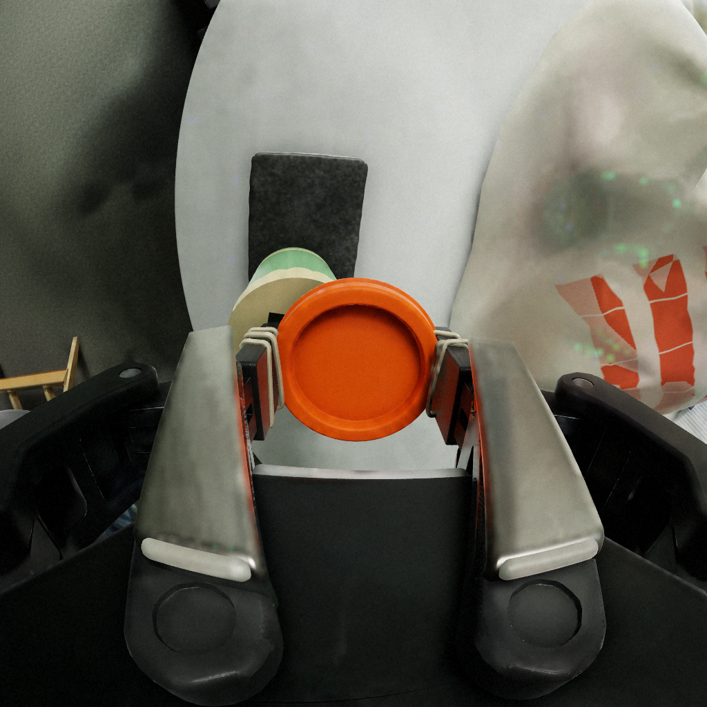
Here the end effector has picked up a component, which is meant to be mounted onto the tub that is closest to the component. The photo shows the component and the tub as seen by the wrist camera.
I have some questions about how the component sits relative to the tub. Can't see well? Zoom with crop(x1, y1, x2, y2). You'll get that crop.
crop(150, 180, 540, 570)
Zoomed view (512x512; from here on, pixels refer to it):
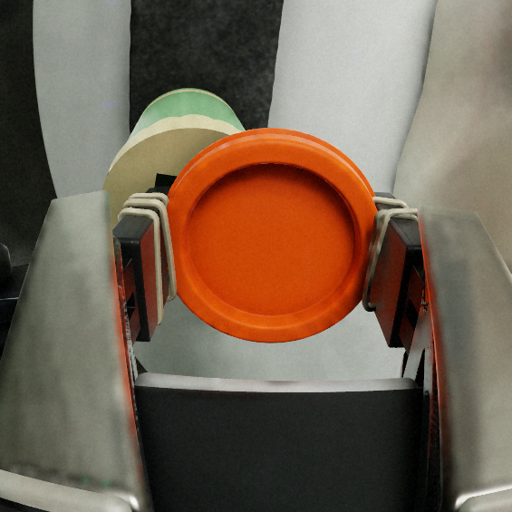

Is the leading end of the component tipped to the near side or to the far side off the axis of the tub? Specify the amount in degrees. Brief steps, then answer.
If it were straight, the component would be seen about 37° from end-on
It's seen about 22° from end-on
Its tail end leans 37 - 22 = 15° to the near side, so its leading end points to the far side
Final answer: Far side, 15 deg

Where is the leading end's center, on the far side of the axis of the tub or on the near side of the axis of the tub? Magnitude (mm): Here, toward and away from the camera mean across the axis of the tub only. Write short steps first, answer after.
Leading end at [271, 239], tub at [190, 215]
Gap along the axis ≈ 12.2 mm
Pushed straight on, it lands at [263, 211]
Its miss has a component of 7.6 px to the far side
Scale that way ≈ 3.36 px/mm
Offset = 7.6 / 3.36 = 2.3 mm
Final answer: Far side, 2.3 mm

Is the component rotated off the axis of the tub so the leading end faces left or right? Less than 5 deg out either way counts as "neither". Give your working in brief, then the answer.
Leading end at [271, 239]
10 mm back along its center line: [271, 257]
If it were straight, that would be at [278, 265]
The difference has a component of 6.7 px left
At about 4.67 px/mm, that's 6.7 / 4.67 = 1.4 mm
Its tail end leans asin(1.4 / 10) = 8° that way, so its leading end points right
Final answer: Right

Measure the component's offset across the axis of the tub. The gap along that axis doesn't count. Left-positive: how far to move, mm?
18.2 mm

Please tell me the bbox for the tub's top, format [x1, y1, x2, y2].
[100, 128, 281, 285]

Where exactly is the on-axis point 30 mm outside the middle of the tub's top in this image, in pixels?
[194, 296]

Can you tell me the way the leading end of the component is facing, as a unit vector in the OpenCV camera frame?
[0.01, -0.36, 0.93]

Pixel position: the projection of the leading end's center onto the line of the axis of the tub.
[191, 243]
